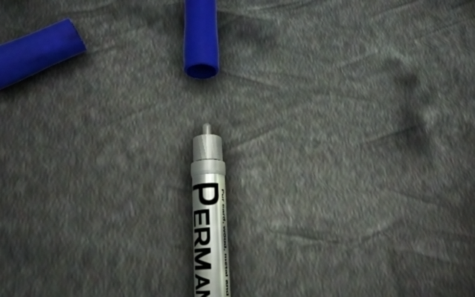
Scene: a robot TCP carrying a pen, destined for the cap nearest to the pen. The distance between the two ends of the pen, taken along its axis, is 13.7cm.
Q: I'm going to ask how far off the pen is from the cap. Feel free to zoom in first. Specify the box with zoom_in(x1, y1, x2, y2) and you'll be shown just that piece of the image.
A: zoom_in(120, 40, 310, 230)
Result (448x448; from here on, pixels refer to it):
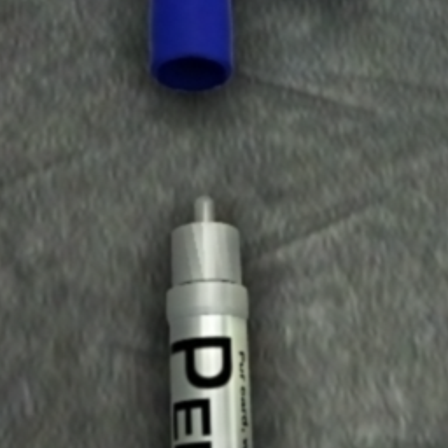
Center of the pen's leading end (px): (203, 196)
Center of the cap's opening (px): (191, 74)
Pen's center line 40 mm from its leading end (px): (211, 403)
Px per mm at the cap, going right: 5.0
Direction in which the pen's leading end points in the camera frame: [-0.06, -0.95, 0.31]
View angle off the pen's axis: 67 degrees
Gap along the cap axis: 26 mm
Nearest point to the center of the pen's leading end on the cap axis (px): (193, 196)
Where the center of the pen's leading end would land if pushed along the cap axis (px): (201, 74)
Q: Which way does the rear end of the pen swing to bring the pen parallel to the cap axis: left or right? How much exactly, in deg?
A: Left, 1 degree
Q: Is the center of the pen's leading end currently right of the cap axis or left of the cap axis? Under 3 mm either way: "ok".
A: ok
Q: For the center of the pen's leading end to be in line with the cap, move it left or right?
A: Left
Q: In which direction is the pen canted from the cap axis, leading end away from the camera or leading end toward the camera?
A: Away
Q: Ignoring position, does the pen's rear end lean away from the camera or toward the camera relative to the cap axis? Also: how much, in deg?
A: Toward, 3 degrees
